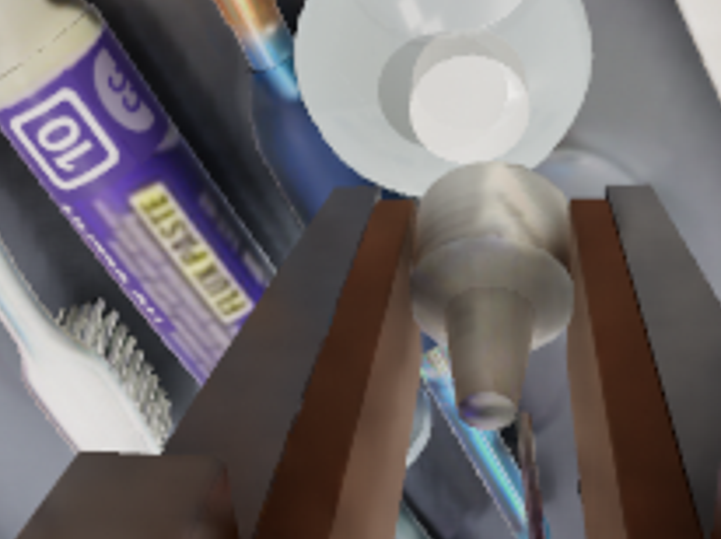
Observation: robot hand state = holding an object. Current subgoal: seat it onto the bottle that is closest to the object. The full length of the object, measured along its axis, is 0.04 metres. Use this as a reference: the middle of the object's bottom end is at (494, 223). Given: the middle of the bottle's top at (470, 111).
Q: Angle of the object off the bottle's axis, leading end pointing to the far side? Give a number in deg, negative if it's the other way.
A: -9
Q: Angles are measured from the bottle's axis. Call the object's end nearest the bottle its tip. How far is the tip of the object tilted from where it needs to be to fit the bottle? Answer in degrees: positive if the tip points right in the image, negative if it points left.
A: +5°
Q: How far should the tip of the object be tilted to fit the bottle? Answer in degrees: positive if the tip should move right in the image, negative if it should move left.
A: -5°
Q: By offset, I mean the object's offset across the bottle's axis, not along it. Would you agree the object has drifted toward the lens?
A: No
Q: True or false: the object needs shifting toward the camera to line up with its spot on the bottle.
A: True
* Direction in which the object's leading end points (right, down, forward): [0.01, -0.66, 0.75]
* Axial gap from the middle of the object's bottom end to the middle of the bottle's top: 0.3 cm
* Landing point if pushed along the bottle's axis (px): (492, 207)
